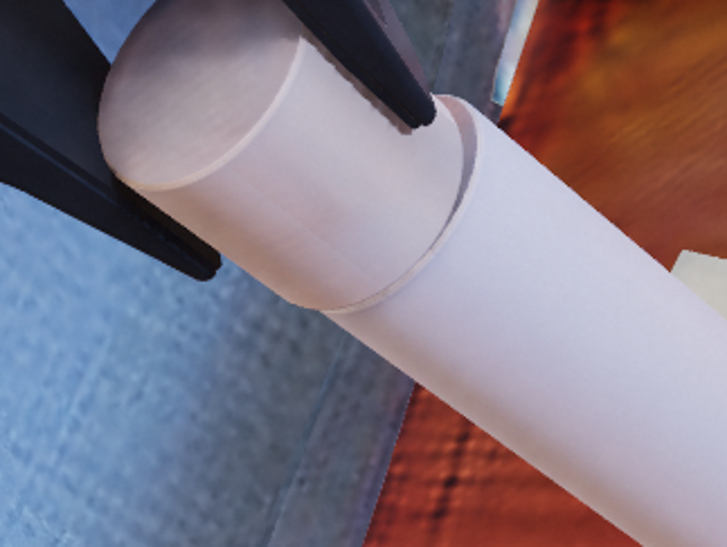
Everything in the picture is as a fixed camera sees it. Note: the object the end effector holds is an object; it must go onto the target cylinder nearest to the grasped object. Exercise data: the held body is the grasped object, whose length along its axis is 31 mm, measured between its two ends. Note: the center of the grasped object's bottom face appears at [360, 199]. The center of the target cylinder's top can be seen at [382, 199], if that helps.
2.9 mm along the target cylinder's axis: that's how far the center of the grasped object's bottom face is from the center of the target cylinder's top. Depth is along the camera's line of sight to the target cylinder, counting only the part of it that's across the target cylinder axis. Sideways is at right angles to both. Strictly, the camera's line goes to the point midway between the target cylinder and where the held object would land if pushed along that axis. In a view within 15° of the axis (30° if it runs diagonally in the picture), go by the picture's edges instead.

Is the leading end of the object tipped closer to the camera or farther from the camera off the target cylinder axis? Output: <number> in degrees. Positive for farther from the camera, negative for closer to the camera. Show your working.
If it were straight, the object would be seen about 59° from end-on
It's seen about 48° from end-on
Its tail end leans 59 - 48 = 11° closer to the camera, so its leading end points farther from the camera
=> 11
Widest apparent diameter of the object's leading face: 251 px
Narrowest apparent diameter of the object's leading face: 168 px
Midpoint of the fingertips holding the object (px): [302, 173]
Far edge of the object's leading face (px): [296, 150]
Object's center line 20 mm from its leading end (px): [255, 116]
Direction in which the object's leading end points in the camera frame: [0.64, 0.44, 0.63]
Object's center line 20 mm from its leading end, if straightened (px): [238, 107]
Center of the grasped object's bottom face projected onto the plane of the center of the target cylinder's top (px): [377, 212]
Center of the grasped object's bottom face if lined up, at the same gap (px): [365, 186]
